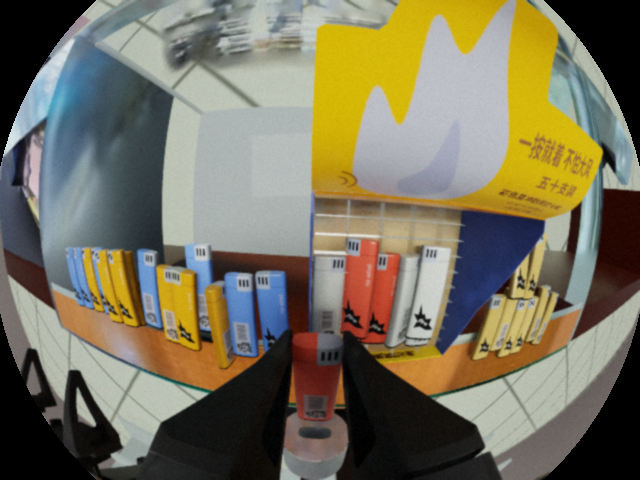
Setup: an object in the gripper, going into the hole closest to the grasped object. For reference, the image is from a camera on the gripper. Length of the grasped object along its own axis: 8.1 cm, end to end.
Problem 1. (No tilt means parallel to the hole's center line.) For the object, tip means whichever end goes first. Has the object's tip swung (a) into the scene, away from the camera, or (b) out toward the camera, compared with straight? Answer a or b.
a
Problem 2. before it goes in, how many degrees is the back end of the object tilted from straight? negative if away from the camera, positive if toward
+11°
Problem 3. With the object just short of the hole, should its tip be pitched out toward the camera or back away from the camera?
Out toward the camera
